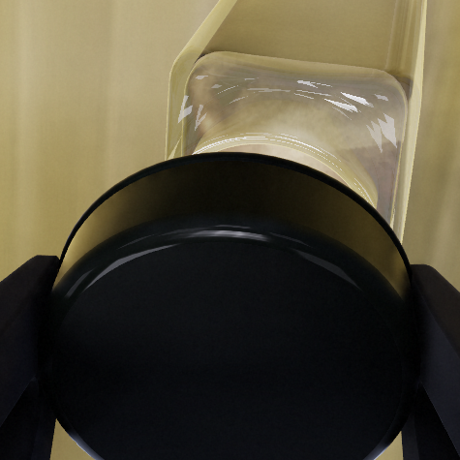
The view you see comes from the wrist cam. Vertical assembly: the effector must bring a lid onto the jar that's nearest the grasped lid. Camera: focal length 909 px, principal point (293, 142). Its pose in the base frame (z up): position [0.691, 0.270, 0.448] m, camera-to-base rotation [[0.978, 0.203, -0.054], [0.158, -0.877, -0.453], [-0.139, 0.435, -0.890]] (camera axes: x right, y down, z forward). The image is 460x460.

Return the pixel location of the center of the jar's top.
(266, 242)
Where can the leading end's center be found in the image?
(236, 303)
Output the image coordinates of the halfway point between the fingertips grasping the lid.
(233, 297)
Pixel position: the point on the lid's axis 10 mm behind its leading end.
(230, 361)
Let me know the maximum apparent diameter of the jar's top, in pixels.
250
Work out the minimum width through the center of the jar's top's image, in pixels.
209
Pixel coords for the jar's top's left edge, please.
(146, 204)
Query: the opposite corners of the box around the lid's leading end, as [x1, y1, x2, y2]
[58, 149, 415, 430]
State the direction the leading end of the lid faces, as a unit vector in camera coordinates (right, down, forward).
[0.02, -0.49, 0.87]
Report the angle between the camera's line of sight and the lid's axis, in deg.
40
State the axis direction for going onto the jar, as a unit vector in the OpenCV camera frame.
[0.14, -0.43, 0.89]
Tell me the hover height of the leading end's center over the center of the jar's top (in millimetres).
24.8
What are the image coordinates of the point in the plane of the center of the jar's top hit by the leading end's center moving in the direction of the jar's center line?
(269, 203)
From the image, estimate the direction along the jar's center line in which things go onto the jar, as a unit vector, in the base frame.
[0.00, 0.00, -1.00]
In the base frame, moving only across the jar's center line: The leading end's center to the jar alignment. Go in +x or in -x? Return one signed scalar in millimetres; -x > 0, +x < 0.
-0.5
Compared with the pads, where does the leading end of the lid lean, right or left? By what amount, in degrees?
3 degrees right
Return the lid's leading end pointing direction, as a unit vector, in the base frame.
[-0.13, 0.04, -0.99]
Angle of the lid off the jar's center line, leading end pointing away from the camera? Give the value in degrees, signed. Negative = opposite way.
-1
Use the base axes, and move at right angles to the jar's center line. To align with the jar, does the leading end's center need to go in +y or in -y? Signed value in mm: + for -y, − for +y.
6.8
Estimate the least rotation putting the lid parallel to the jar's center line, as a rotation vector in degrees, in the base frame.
[-2, -7, 0]
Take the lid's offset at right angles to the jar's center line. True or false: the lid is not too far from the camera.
True
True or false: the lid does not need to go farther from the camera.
False
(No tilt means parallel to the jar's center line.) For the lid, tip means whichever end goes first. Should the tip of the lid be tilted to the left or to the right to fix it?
The tip should be tilted to the right.
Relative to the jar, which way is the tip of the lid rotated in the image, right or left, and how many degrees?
Left, 8 degrees
